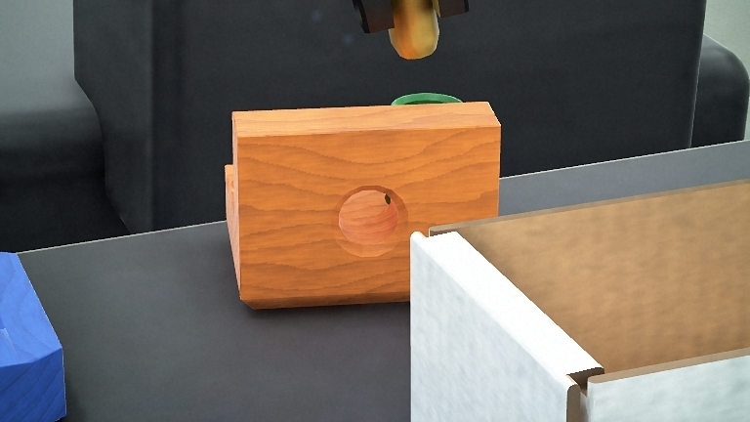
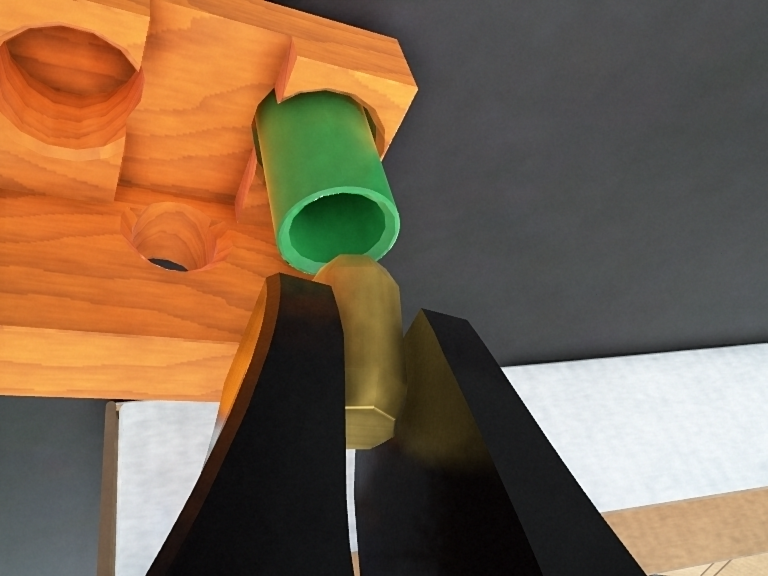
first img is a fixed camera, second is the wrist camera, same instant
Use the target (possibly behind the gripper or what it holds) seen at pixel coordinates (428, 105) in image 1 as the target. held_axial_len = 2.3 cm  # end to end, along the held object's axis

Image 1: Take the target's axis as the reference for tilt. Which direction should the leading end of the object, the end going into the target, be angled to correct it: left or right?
left
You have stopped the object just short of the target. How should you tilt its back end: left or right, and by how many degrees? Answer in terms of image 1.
Right, 11°
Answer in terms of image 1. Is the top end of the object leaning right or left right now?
Left
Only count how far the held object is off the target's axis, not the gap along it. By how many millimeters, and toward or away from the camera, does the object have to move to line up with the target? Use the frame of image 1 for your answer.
3.8 mm toward the camera.
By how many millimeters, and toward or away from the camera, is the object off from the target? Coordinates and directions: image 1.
3.8 mm away from the camera.
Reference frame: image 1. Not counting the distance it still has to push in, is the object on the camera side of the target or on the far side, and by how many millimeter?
On the far side, 3.8 mm.
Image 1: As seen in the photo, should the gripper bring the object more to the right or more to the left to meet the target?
It should bring it more to the right.
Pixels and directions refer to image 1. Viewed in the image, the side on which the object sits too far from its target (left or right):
Left
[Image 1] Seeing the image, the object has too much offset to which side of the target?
The left
